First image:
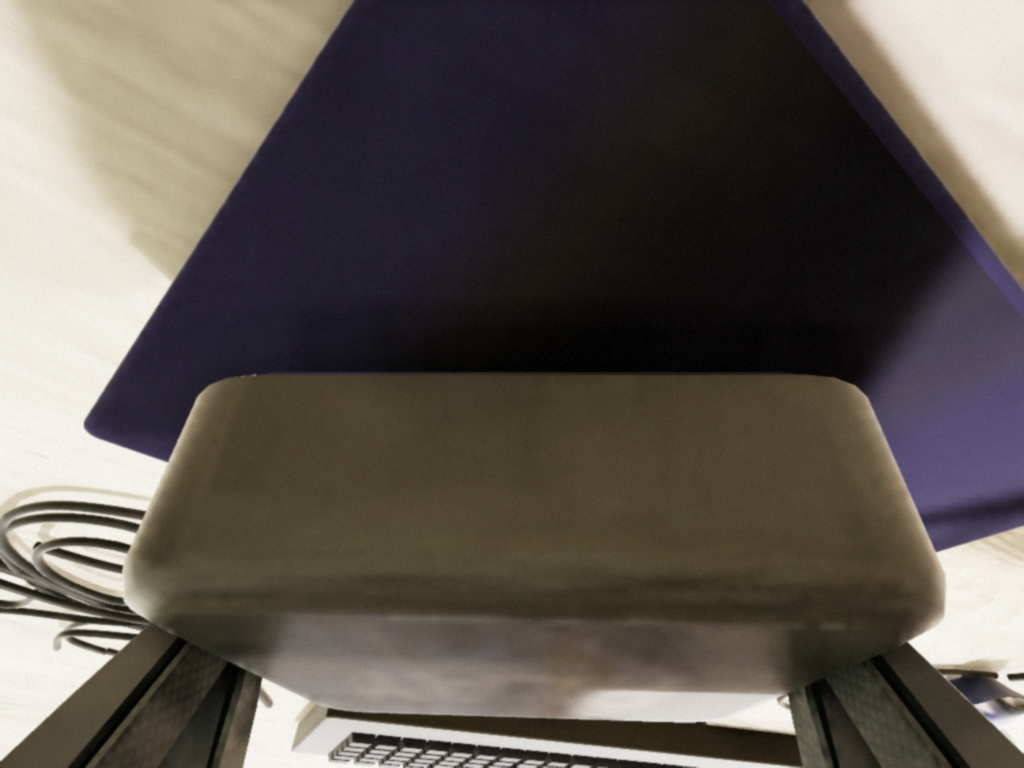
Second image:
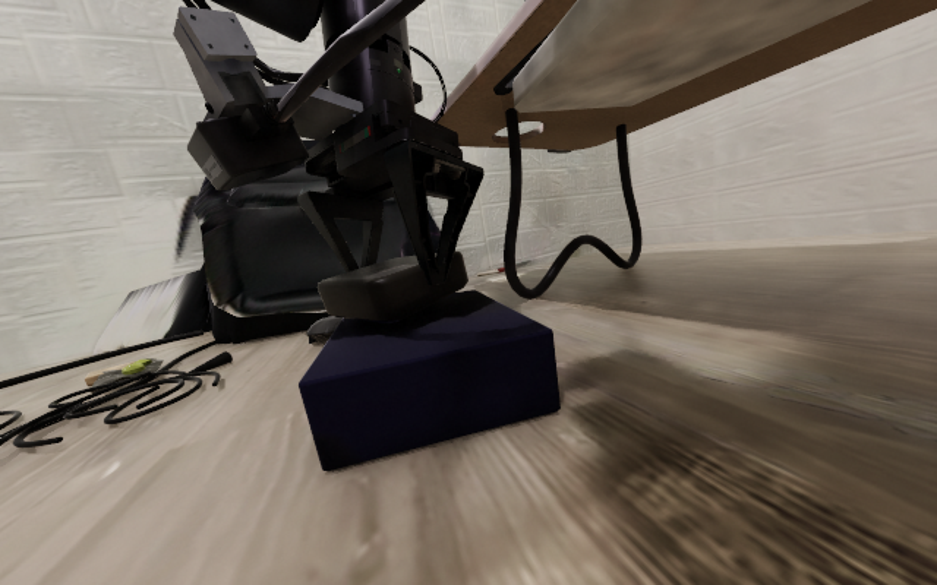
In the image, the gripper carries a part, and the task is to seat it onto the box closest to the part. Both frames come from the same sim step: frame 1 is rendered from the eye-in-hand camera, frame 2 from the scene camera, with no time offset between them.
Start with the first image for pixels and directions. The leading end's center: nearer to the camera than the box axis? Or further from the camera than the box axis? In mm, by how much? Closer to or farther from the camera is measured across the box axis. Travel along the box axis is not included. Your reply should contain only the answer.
nearer, 3.1 mm

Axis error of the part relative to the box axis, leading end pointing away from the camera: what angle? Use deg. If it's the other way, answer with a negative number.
-6

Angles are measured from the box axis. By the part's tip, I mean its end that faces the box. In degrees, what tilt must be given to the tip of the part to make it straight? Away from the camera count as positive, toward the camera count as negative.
+6°
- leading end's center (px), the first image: [525, 503]
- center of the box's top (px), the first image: [617, 458]
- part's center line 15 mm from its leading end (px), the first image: [524, 588]
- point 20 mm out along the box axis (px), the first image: [628, 554]
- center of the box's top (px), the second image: [416, 316]
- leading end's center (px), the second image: [400, 301]
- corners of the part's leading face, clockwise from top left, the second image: [327, 317], [403, 286], [471, 284], [395, 325]
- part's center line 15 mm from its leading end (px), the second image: [395, 282]
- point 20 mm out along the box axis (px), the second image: [411, 290]
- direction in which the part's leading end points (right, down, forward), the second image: [0.20, 0.94, 0.26]
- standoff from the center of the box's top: 11.5 mm
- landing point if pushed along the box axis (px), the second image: [403, 315]
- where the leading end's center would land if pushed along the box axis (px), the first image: [527, 451]

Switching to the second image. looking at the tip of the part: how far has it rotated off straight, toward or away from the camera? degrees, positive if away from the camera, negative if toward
+4°

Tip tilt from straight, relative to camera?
4° away from the camera.

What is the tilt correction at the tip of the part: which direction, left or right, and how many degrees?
Left, 4°
